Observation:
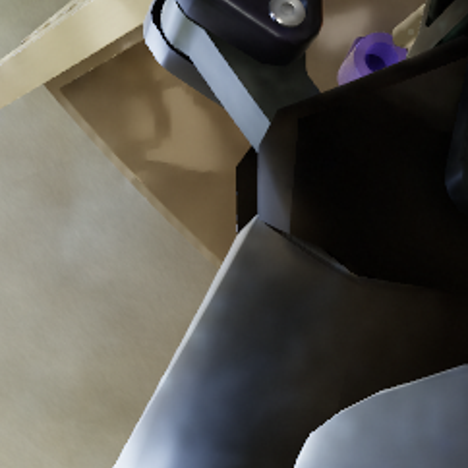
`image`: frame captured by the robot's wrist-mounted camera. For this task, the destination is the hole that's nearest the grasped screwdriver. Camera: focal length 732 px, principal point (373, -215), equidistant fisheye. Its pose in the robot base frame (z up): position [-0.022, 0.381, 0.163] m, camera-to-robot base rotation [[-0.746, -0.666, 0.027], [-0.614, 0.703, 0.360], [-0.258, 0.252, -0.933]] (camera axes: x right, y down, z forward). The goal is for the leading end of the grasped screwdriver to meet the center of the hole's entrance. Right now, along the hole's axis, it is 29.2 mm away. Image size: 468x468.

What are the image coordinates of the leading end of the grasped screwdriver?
(393, 44)

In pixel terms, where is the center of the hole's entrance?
(381, 58)

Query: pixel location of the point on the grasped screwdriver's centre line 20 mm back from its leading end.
(411, 30)

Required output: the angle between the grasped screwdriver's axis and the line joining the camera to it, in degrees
25°

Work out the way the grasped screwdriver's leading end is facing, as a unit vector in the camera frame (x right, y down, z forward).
[-0.31, 0.56, 0.77]

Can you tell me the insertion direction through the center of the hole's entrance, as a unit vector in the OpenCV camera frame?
[-0.20, 0.56, 0.80]

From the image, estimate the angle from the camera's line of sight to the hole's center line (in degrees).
18°

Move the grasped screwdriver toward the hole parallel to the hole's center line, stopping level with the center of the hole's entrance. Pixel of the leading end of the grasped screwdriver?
(378, 60)

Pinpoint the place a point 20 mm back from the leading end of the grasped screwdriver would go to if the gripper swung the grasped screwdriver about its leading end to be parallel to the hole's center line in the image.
(405, 30)

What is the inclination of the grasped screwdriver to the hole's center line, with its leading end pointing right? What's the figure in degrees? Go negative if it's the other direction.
-7

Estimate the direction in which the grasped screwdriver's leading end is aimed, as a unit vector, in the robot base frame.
[-0.12, 0.86, -0.50]

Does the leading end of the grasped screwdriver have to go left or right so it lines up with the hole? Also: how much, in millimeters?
Right, 1.5 mm

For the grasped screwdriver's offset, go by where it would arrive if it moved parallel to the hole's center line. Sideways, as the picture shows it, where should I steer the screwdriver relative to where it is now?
Further right

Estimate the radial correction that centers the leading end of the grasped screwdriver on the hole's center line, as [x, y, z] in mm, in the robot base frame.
[-0.5, -1.1, -1.4]

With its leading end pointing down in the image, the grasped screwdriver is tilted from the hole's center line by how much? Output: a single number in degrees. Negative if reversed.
1

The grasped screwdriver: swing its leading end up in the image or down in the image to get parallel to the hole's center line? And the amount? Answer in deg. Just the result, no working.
Up, 1°

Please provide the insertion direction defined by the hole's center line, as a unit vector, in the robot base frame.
[-0.20, 0.81, -0.55]

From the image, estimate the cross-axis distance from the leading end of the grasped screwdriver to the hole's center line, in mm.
1.8 mm
